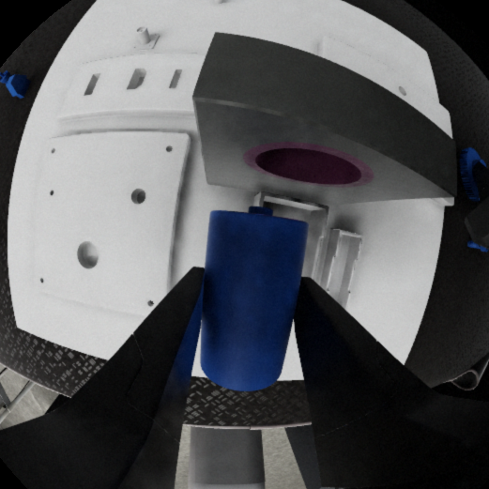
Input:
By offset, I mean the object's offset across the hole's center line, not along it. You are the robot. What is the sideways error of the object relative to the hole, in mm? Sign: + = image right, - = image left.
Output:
-13.2 mm
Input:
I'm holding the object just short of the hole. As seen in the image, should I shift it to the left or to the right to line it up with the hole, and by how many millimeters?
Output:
To the right, 13.2 mm
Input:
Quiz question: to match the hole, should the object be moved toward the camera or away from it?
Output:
Toward it
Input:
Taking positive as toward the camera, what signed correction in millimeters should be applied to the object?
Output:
+4.1 mm
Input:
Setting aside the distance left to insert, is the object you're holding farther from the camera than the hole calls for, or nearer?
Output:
Farther
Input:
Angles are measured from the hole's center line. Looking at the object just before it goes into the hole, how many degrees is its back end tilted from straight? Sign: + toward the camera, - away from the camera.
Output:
-2°
